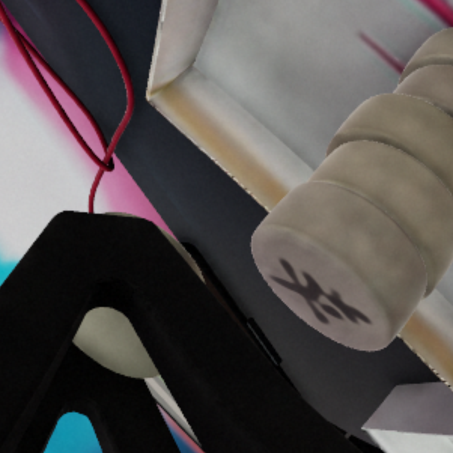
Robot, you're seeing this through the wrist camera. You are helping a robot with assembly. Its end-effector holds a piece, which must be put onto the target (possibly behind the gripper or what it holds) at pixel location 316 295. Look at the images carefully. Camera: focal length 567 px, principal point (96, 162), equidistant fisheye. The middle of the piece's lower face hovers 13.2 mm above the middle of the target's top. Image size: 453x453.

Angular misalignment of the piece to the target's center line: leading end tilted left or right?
left
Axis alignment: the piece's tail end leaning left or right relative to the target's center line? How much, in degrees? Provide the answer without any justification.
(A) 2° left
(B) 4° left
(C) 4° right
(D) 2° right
C
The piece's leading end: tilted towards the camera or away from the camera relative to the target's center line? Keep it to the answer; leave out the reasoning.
away
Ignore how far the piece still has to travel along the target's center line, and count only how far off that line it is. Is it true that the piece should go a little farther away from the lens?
No
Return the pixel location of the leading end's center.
(141, 279)
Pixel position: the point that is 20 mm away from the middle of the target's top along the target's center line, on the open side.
(225, 399)
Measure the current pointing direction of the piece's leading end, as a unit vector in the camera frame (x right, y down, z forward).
[0.60, -0.42, 0.68]
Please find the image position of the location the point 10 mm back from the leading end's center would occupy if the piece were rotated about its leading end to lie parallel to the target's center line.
(97, 321)
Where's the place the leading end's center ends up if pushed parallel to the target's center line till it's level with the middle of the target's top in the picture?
(195, 225)
